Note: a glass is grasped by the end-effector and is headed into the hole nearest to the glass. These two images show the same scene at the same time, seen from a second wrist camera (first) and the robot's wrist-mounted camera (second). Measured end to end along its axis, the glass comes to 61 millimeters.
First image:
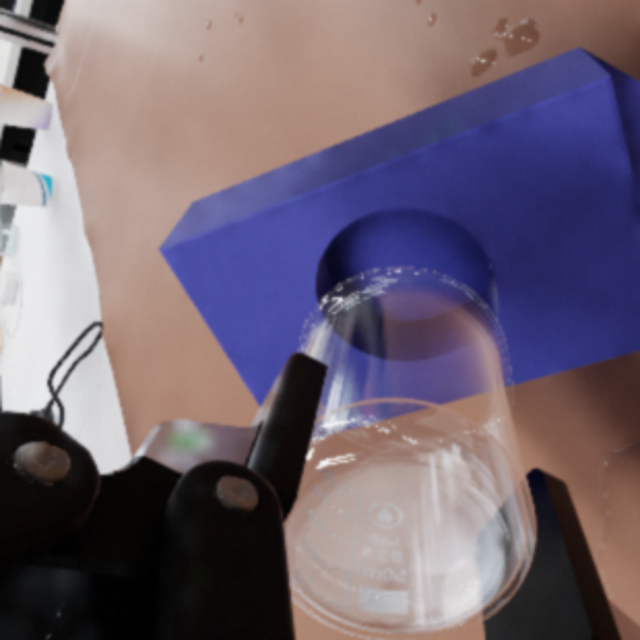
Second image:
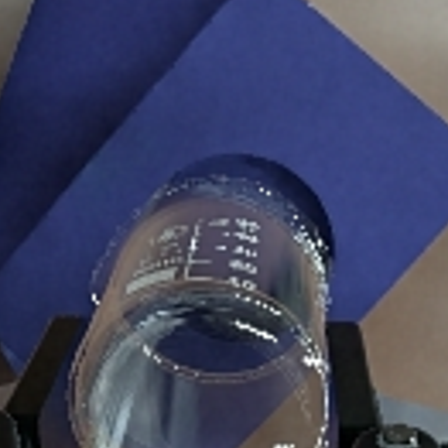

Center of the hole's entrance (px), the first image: (409, 294)
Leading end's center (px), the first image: (408, 367)
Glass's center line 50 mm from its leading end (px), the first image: (405, 513)
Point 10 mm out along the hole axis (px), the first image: (409, 313)
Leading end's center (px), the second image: (210, 280)
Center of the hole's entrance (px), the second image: (228, 248)
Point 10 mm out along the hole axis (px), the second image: (223, 257)
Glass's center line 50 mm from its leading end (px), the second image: (191, 389)
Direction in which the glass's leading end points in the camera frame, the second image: [-0.01, -0.12, 0.99]
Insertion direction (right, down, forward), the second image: [0.06, 0.02, 1.00]
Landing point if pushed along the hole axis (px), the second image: (229, 248)
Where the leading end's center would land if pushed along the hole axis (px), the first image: (409, 293)
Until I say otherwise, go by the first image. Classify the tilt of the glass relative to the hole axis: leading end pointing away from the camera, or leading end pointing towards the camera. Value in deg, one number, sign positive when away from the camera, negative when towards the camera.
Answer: 9
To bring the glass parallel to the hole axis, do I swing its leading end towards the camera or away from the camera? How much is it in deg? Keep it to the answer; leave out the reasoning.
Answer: Towards, 9°
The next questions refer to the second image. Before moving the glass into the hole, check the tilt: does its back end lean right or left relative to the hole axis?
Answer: Right
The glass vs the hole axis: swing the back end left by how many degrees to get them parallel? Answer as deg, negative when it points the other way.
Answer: 4
